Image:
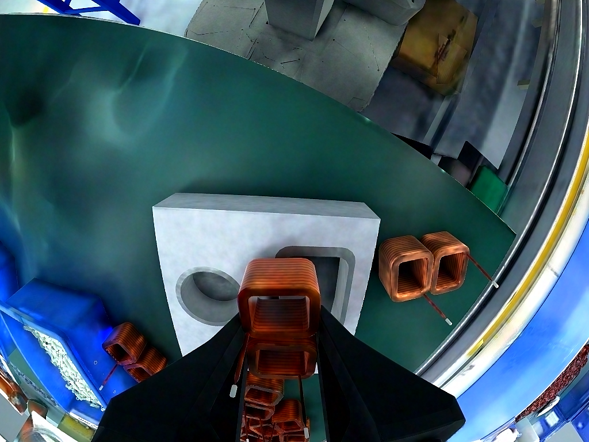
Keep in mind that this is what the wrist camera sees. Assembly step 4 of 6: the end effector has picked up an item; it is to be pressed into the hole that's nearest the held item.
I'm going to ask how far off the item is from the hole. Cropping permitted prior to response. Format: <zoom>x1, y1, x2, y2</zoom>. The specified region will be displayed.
<zoom>190, 180, 450, 440</zoom>
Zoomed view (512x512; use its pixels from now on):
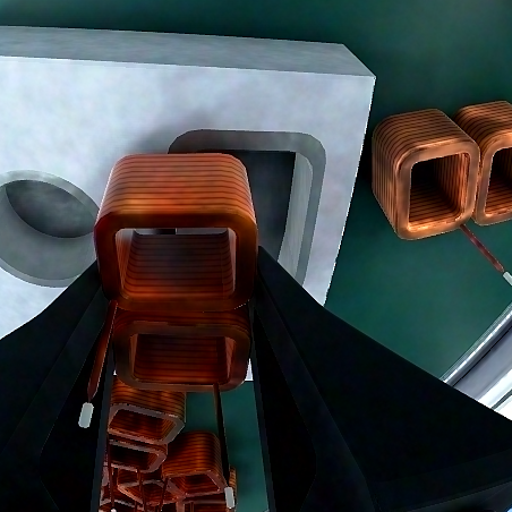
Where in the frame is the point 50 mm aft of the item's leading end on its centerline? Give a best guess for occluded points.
[176, 433]
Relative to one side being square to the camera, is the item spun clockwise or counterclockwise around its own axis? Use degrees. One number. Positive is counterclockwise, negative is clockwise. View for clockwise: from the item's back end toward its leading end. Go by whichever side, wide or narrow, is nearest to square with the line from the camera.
3
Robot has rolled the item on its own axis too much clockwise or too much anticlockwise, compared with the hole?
anticlockwise
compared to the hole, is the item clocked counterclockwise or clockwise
counterclockwise
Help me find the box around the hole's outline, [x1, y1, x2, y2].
[171, 146, 319, 321]
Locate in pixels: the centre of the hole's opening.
[239, 247]
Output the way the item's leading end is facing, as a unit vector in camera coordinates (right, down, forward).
[-0.02, -0.33, 0.94]
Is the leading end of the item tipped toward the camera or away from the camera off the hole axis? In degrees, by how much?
0°
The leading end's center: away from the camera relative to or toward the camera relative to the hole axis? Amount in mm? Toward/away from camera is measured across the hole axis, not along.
toward, 3.9 mm
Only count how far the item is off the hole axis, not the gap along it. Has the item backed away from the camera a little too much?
No
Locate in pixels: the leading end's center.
[181, 251]
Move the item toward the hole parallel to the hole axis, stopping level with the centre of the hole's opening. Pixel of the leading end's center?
[182, 237]
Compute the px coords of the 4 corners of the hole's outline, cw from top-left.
[179, 146], [319, 152], [285, 321], [171, 319]
